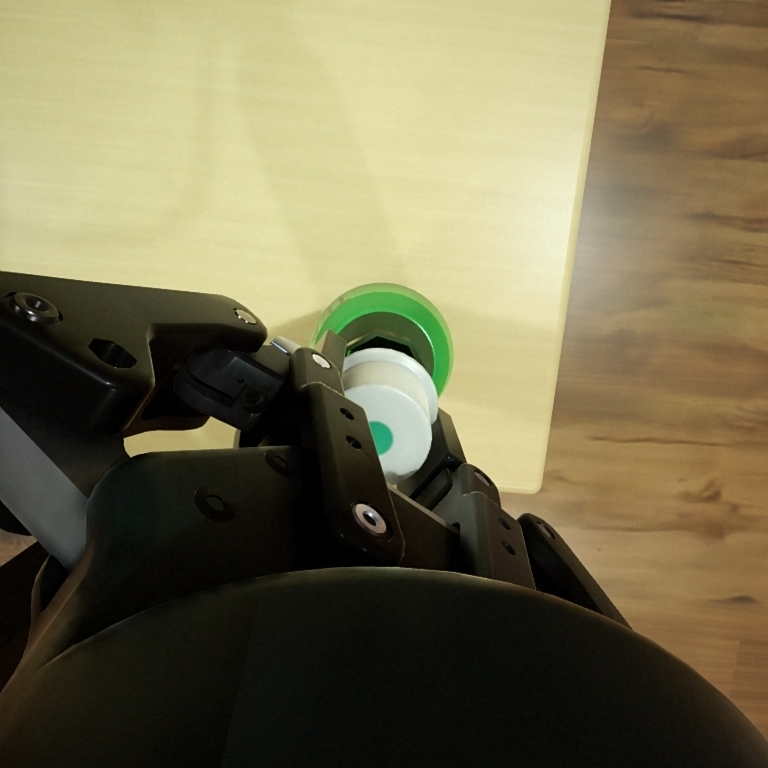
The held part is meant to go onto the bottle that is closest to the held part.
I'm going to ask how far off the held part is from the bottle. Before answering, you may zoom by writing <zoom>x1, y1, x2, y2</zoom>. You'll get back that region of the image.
<zoom>270, 290, 500, 520</zoom>
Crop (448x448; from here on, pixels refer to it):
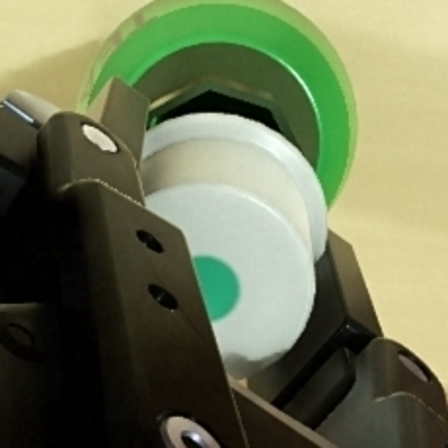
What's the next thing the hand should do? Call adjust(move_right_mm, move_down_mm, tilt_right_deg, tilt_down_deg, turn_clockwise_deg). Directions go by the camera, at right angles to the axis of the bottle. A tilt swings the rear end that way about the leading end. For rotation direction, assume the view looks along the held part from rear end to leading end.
adjust(0.8, -7.2, 2, -11, 0)
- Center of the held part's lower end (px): (210, 223)
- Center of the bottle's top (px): (216, 172)
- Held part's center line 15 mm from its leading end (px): (205, 263)
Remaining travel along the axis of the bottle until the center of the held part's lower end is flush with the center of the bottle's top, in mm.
Unclear from nearly end-on: about 0 to 16 mm. A look from the side would settle it.
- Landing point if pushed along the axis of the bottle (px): (211, 217)
